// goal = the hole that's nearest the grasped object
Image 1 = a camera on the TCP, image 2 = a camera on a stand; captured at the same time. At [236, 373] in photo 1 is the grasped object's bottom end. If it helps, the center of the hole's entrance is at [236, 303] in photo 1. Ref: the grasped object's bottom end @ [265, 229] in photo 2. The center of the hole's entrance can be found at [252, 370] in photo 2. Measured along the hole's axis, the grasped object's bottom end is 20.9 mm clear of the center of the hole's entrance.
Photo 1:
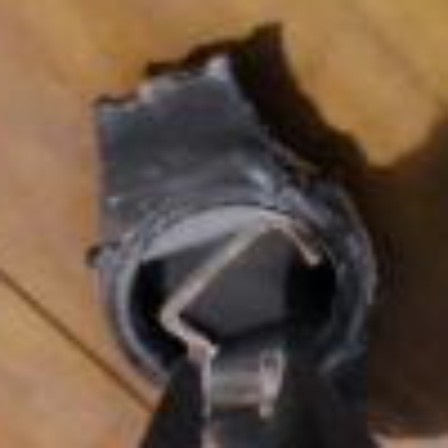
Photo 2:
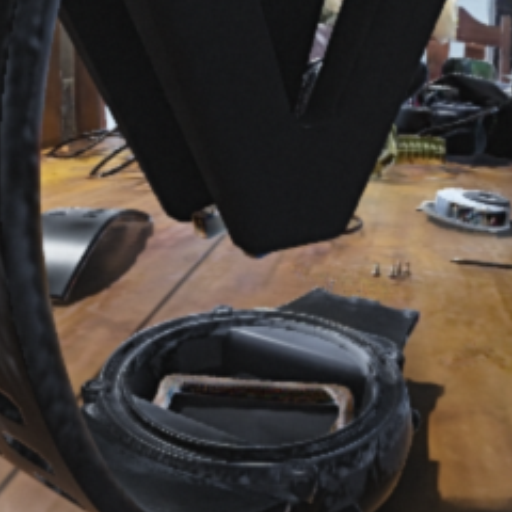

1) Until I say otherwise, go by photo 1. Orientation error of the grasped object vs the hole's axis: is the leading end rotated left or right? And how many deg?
right, 1 degree

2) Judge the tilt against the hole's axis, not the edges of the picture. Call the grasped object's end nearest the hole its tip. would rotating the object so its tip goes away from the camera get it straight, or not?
yes

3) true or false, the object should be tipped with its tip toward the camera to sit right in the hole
false

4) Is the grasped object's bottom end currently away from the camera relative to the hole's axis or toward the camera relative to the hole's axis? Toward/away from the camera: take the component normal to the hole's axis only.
toward

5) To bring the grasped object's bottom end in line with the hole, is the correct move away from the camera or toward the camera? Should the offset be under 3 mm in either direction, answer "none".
none
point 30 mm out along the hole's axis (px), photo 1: [238, 424]
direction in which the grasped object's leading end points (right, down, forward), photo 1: [-0.03, -0.58, 0.81]
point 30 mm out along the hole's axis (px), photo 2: [255, 162]
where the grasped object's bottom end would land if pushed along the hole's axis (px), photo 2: [261, 366]
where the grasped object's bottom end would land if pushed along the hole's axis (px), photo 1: [235, 294]
